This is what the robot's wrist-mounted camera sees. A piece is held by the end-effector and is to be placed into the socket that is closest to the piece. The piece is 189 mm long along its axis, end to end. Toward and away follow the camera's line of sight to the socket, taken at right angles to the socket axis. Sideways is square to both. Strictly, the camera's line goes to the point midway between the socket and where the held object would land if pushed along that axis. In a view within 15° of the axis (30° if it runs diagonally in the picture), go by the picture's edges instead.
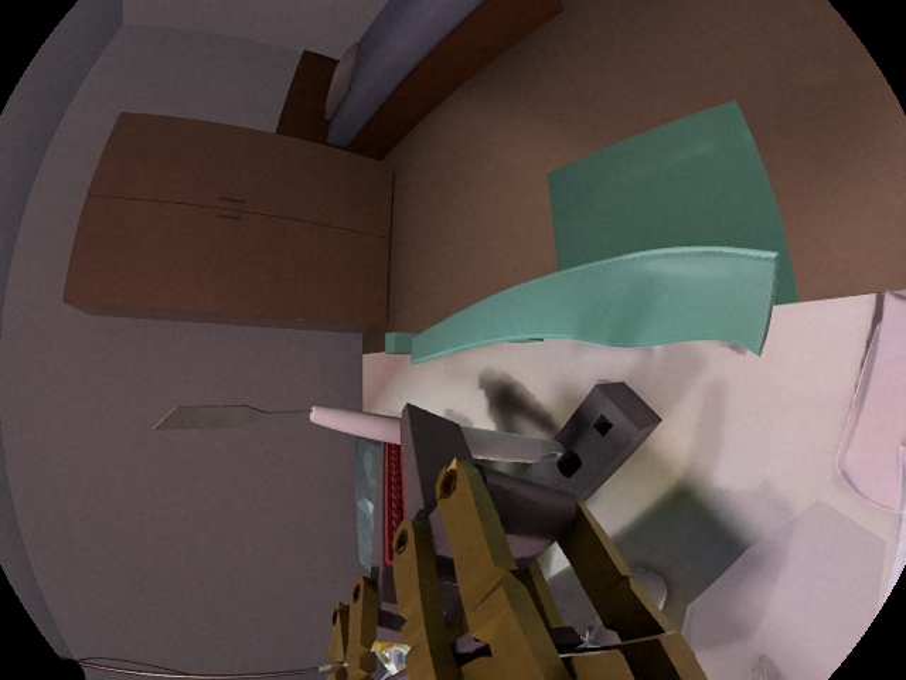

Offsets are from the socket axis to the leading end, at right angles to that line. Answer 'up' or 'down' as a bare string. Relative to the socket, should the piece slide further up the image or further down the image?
down

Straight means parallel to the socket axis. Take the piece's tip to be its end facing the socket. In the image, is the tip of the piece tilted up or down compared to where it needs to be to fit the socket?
down

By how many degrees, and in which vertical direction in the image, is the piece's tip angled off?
12.9° down

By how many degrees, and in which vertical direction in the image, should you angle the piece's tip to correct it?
12.9° up
